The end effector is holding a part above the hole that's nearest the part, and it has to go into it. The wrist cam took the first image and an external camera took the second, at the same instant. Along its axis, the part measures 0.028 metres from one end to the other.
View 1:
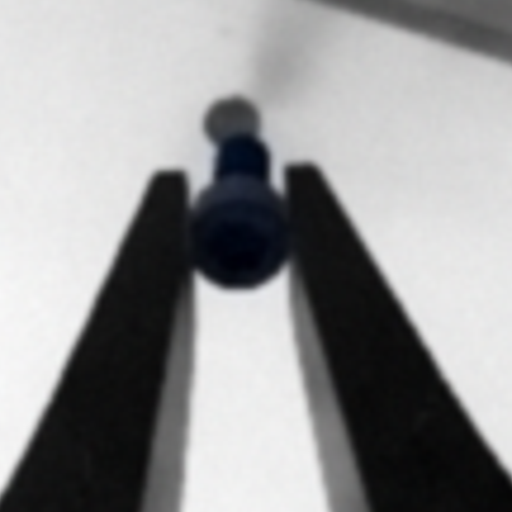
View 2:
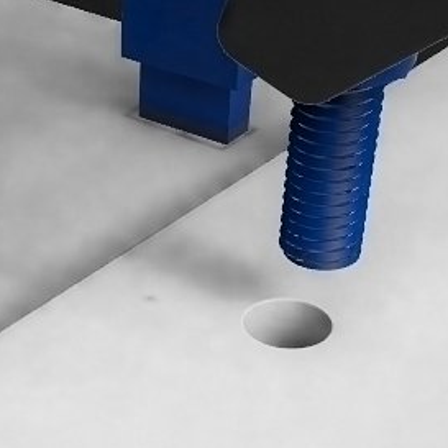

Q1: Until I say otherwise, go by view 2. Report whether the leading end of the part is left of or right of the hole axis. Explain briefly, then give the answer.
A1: Leading end at [319, 248], hole at [287, 322]
Gap along the axis ≈ 8.5 mm
Pushed straight in, it lands at [310, 318]
Its miss has a component of 22.1 px right
Scale that way ≈ 9.75 px/mm
Offset = 22.1 / 9.75 = 2.3 mm
=> Right
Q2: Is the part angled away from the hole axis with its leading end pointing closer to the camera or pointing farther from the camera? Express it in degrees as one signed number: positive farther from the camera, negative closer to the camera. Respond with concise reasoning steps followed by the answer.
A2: Leading end at [319, 248]
10 mm back along its center line: [330, 160]
If it were straight, that would be at [331, 159]
The difference has a component of 1.0 px closer to the camera
At about 4.91 px/mm, that's 1.0 / 4.91 = 0.2 mm
Its rear end leans asin(0.2 / 10) = 1° that way, so its leading end points farther from the camera
=> 1
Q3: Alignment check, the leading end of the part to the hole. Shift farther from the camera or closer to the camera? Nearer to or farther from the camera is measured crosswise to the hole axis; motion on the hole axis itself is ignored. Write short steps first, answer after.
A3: View 2: leading end at [319, 248], hole at [287, 322]
View 1: leading end at [243, 157], hole at [233, 124]
Let g be the gap along the axis, d the offset away from view 2's camera, and s the offset to the right in view 2
s ≈ 2.3 mm
In view 2 it looks 7.7 mm out along the axis: 0.83 g + 0.56 d - 0.01 s = 7.7
In view 1 it looks 1.6 mm across the axis (right is positive): 0.97 d + 0.23 s = 1.6
Solving: g = 8.6 mm, d = 1.1 mm
=> Closer
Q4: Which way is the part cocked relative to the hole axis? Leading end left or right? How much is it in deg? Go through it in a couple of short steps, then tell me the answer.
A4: Leading end at [319, 248]
10 mm back along its center line: [330, 160]
If it were straight, that would be at [331, 159]
The difference has a component of 1.1 px left
At about 10.7 px/mm, that's 1.1 / 10.7 = 0.1 mm
Its rear end leans asin(0.1 / 10) = 1° that way, so its leading end points right
=> Right, 1°
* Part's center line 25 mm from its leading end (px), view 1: [239, 234]
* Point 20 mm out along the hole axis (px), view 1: [231, 176]
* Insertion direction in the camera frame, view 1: [0.01, -0.41, 0.91]
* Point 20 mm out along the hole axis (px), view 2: [308, 149]
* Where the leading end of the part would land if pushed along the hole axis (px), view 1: [243, 136]
